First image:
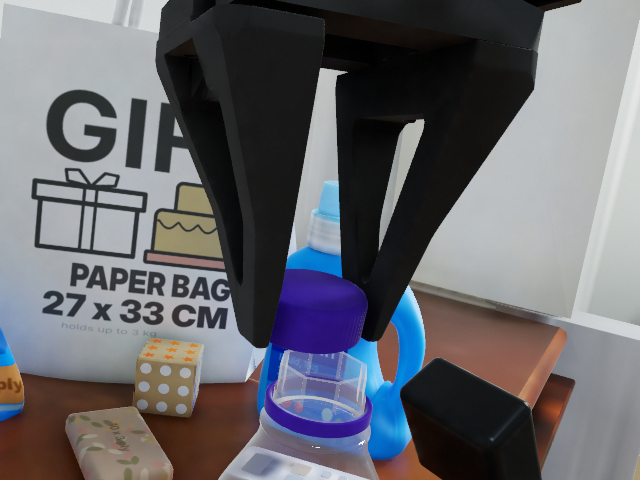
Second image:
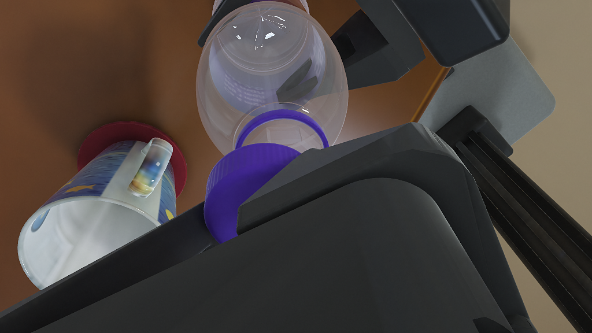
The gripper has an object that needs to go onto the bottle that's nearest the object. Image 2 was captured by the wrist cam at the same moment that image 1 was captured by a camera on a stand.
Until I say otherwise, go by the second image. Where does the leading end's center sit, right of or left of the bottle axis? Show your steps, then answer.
Leading end at (263, 189), bottle at (285, 175)
Gap along the axis ≈ 8.8 mm
Pushed straight on, it lands at (262, 172)
Its miss has a component of 22.2 px left
Scale that way ≈ 3.54 px/mm
Offset = 22.2 / 3.54 = 6.3 mm
Answer: left
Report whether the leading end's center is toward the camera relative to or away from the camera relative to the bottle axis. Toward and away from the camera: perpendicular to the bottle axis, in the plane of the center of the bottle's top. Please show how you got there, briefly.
The second image: leading end at (263, 189), bottle at (285, 175)
The first image: leading end at (305, 327), bottle at (324, 363)
Let g be the gap along the axis, d the offset away from the second image's camera, and s the offset to the right in the second image
s ≈ -6.3 mm
In the second image it looks 2.8 mm out along the axis: 0.52 g + 0.85 d + 0.04 s = 2.8
In the first image it looks 8.6 mm out along the axis: 0.93 g - 0.37 d + 0.03 s = 8.6
Solving: g = 8.7 mm, d = -1.8 mm
Answer: toward
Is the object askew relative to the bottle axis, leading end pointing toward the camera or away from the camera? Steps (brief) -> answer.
If it were straight, the object would be seen about 33° from end-on
It's seen about 39° from end-on
Its back end leans 39 - 33 = 6° away from the camera, so its leading end points toward the camera
Answer: toward
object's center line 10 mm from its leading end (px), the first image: (311, 292)
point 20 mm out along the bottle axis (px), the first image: (335, 292)
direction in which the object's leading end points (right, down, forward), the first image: [-0.16, 0.94, 0.30]
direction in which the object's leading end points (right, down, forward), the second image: [-0.12, -0.59, 0.80]
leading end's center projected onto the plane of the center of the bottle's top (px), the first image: (301, 358)
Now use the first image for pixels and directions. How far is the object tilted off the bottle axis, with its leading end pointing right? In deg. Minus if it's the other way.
-1
